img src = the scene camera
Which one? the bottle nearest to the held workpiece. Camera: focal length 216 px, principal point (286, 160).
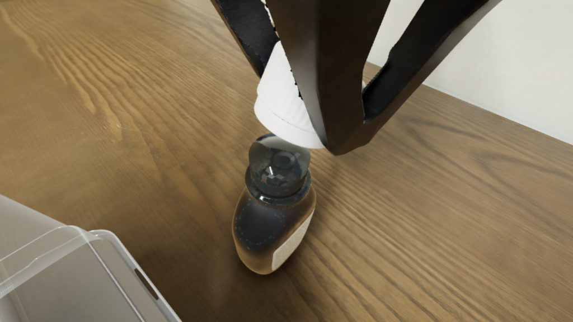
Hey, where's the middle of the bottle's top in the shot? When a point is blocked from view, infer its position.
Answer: (279, 153)
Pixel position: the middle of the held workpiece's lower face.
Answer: (294, 122)
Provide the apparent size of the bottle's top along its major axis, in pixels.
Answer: 62
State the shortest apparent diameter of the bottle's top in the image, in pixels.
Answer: 47
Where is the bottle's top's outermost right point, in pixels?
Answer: (311, 156)
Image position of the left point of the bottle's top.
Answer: (248, 150)
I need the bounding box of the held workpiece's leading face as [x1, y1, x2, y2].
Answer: [253, 99, 331, 149]
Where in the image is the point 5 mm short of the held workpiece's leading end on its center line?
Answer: (300, 109)
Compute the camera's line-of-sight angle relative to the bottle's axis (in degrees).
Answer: 40
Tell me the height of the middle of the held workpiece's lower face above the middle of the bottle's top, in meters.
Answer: 0.0140
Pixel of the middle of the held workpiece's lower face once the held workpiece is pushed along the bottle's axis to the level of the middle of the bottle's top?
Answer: (290, 149)
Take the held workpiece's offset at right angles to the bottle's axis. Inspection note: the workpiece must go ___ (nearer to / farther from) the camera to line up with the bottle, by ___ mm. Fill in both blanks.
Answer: Nearer to, 2.9 mm
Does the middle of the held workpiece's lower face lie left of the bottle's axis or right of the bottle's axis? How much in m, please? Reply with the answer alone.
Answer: 0.0040 m right
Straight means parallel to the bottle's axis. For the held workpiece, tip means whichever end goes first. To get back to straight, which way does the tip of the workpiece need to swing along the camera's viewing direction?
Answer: Away from the camera
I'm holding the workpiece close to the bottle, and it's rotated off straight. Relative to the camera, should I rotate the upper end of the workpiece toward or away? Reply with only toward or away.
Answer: toward
